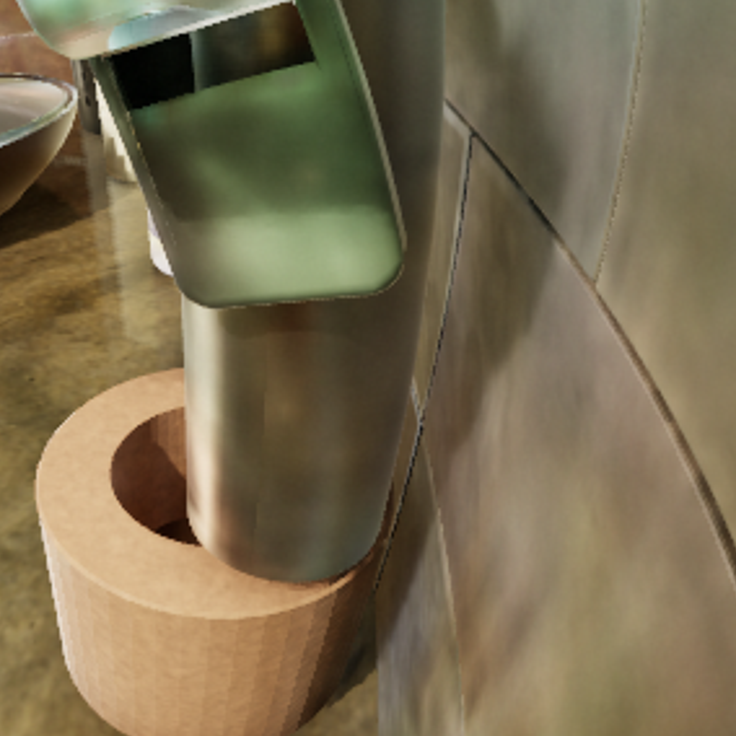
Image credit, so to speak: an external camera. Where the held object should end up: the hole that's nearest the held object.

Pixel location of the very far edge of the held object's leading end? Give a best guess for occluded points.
(286, 444)
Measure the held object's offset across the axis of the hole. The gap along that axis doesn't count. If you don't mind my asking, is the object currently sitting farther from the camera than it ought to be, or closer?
closer
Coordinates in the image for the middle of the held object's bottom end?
(284, 508)
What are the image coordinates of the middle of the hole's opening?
(215, 467)
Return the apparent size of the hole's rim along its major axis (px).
211 px
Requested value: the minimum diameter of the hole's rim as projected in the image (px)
143 px
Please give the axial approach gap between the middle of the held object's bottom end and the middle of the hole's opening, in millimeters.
2 mm
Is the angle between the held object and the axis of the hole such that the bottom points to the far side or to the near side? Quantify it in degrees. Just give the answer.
near side, 0.5 degrees
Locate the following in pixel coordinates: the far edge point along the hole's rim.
(223, 403)
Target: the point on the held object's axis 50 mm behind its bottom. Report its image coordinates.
(305, 169)
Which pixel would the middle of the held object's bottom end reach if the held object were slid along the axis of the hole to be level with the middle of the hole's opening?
(283, 518)
